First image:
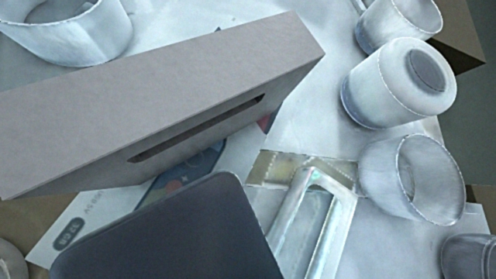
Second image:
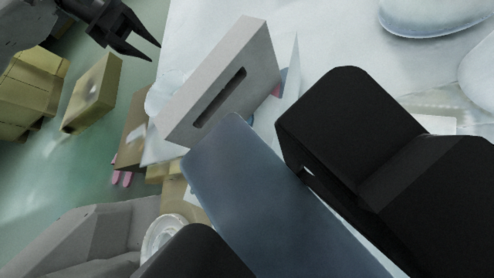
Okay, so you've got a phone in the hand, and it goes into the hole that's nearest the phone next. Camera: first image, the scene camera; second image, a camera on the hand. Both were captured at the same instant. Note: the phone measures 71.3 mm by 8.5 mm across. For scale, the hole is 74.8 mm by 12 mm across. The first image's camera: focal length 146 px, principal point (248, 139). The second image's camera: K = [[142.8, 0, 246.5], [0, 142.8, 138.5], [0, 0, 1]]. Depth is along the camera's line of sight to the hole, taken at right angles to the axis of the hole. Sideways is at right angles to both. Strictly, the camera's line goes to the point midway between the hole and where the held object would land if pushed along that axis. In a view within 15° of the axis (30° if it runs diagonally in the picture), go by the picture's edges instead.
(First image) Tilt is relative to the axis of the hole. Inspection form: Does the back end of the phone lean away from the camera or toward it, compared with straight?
The back end leans 9° away from the camera.
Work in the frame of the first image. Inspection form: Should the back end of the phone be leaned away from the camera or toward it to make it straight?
The back end should be leaned 9° toward the camera.
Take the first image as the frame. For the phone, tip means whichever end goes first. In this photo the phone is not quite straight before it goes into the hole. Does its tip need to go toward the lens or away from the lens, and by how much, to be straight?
Away from the lens, 9°
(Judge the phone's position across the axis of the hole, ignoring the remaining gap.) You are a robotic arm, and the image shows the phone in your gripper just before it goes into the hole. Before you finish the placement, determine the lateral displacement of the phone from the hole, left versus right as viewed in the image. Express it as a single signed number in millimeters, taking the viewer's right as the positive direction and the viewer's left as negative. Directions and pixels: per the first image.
-35.2 mm
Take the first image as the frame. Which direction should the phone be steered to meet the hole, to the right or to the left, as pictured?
It should be steered to the right.
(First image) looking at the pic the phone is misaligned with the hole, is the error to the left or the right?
to the left
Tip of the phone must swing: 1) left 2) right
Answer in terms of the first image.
1
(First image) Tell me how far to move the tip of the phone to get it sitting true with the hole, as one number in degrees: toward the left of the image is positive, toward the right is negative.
4°
